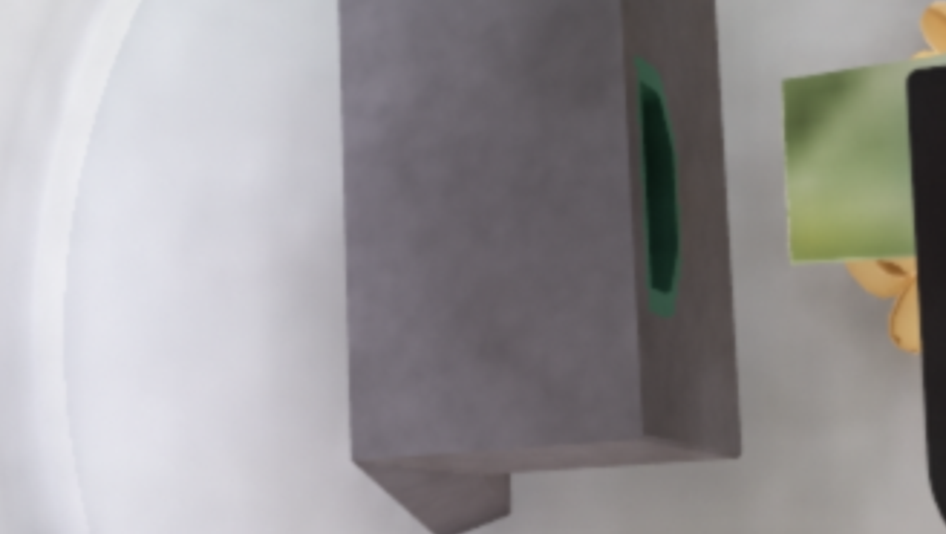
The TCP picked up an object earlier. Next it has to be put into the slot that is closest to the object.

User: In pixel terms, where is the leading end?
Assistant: (782, 175)

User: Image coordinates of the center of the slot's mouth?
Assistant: (660, 191)

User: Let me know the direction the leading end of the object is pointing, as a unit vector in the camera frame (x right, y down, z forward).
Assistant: [-0.94, 0.06, 0.35]

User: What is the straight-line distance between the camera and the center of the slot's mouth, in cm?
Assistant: 17.7 cm

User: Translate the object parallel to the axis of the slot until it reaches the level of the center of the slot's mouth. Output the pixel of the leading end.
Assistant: (661, 193)

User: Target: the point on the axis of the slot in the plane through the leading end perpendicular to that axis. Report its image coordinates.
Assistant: (782, 173)

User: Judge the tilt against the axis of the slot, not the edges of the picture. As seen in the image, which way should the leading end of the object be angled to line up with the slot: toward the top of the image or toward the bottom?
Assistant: bottom

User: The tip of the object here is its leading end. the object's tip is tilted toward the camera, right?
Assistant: yes
